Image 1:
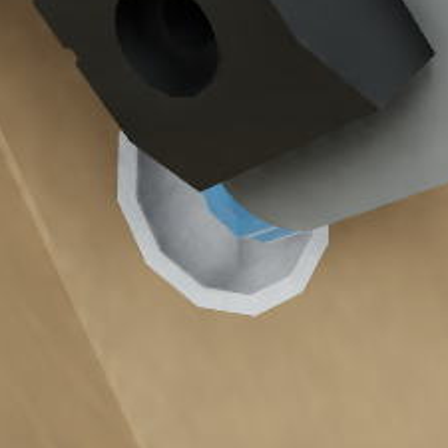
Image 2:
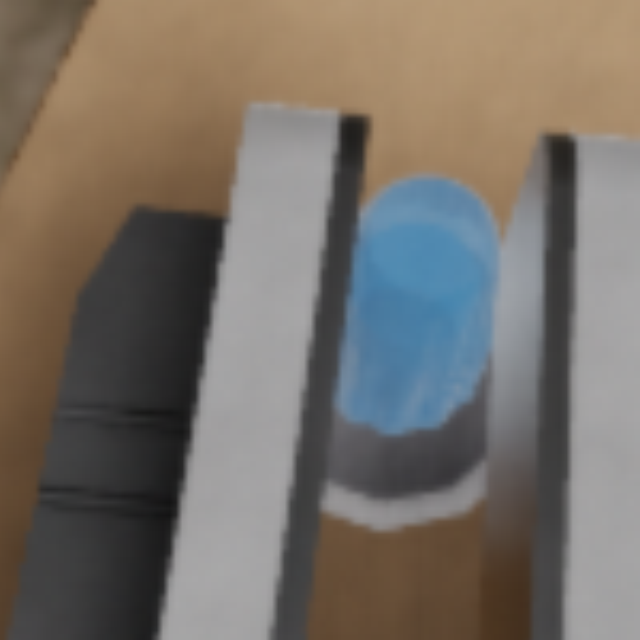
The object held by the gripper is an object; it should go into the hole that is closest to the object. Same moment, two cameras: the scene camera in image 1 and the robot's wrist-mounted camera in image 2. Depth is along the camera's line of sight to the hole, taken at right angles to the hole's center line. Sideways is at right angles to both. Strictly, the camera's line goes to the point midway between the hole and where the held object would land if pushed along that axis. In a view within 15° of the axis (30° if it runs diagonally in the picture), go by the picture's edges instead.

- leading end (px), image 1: x=251, y=172
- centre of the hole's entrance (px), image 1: x=227, y=189
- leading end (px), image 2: x=398, y=347
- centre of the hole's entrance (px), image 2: x=395, y=359
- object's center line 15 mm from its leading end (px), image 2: x=426, y=249
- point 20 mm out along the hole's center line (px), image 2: x=424, y=254
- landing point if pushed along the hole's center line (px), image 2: x=394, y=363
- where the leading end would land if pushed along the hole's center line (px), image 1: x=226, y=186

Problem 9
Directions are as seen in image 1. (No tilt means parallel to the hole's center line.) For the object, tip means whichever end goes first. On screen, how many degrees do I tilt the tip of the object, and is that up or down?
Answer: 5°, down

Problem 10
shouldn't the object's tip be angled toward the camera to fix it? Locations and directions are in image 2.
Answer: no

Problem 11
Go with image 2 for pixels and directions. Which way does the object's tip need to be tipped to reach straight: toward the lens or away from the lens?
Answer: Away from the lens, by 5°.
